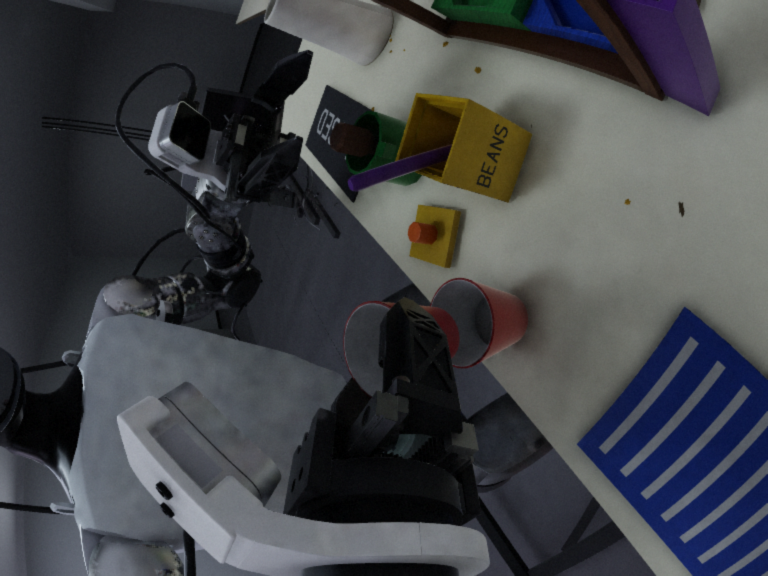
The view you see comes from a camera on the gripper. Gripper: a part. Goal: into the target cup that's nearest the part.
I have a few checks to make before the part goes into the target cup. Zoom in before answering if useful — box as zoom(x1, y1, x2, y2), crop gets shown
zoom(350, 220, 550, 420)
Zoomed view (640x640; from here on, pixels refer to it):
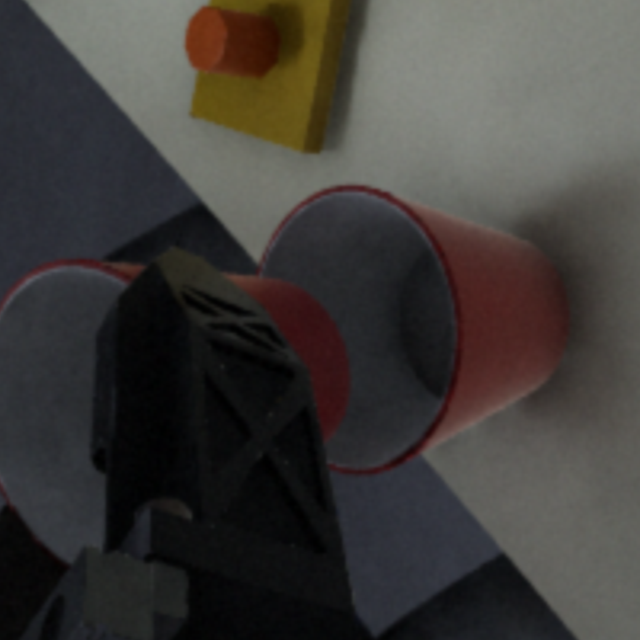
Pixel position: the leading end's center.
(273, 369)
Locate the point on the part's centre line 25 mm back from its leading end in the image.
(188, 396)
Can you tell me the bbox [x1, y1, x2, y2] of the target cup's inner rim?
[254, 193, 451, 465]
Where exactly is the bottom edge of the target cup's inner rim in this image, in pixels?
(357, 466)
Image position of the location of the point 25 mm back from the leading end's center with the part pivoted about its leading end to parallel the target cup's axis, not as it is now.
(169, 379)
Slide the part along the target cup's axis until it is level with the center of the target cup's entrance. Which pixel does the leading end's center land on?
(297, 367)
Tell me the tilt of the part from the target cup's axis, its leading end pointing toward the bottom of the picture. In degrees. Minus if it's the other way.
-7
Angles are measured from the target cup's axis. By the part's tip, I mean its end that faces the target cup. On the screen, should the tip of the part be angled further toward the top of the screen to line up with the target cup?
No
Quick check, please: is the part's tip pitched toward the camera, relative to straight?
No
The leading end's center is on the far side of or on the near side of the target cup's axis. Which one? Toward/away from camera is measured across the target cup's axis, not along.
Far side
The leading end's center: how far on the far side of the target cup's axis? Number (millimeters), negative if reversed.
13.8
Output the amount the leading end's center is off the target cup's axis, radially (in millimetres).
15.0
